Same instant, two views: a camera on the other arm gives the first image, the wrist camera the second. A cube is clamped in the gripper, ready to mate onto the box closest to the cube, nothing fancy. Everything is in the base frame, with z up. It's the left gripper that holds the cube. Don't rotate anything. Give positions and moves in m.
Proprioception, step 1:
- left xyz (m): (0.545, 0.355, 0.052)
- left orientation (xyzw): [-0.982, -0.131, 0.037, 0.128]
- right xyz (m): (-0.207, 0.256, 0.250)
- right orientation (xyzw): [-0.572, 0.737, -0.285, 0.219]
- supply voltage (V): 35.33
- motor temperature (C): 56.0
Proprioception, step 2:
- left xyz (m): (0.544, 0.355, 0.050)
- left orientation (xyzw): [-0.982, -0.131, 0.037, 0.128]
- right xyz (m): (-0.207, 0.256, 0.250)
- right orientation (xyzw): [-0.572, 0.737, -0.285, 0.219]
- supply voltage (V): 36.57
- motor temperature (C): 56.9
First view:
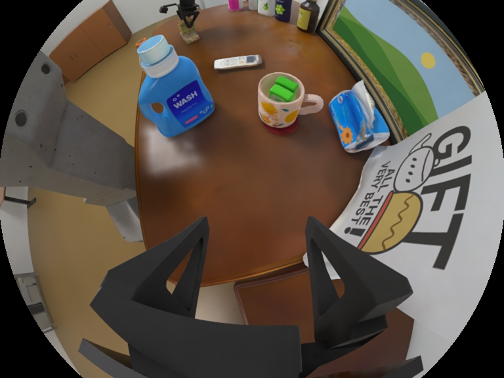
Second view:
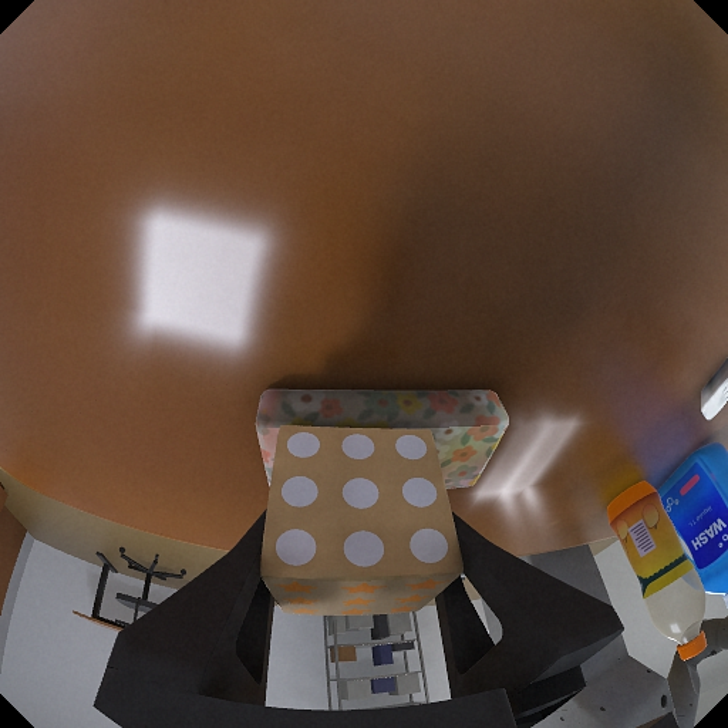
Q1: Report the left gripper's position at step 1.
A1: (0.545, 0.355, 0.052)

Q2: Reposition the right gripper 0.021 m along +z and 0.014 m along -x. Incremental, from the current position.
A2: (-0.014, 0.000, 0.021)

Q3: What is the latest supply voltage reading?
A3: 36.57 V
